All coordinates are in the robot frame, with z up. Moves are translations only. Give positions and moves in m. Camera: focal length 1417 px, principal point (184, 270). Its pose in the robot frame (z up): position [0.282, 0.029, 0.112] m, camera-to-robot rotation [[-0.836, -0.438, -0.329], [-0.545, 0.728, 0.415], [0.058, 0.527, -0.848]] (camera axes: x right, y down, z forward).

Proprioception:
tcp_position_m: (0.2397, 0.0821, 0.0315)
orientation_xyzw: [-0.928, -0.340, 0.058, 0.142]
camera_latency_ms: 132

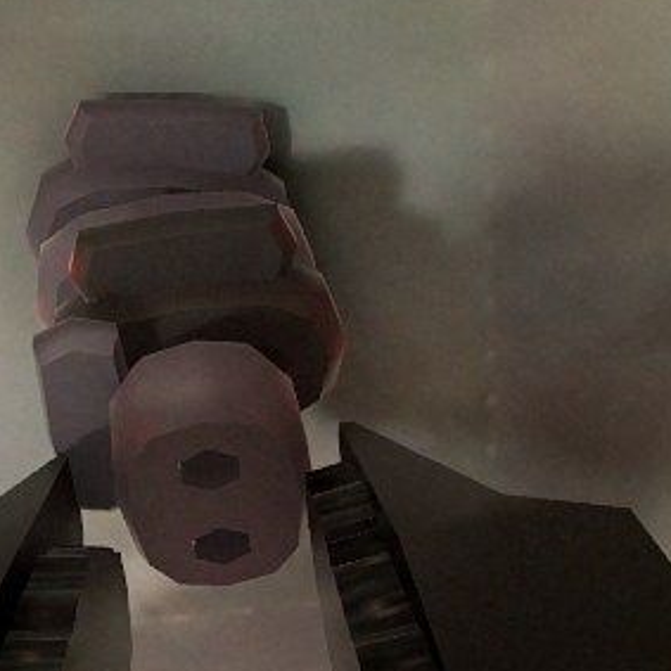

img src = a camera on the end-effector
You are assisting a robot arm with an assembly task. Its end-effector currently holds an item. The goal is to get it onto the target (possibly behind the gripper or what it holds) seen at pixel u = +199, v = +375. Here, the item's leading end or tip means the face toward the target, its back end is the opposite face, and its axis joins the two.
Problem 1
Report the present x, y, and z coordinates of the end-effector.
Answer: (0.2397, 0.0821, 0.0315)
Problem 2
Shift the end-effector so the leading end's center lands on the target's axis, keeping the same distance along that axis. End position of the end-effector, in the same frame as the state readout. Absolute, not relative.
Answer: (0.2416, 0.0799, 0.0315)
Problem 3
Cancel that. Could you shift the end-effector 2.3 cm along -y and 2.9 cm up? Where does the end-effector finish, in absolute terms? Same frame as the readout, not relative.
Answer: (0.2397, 0.0591, 0.0605)
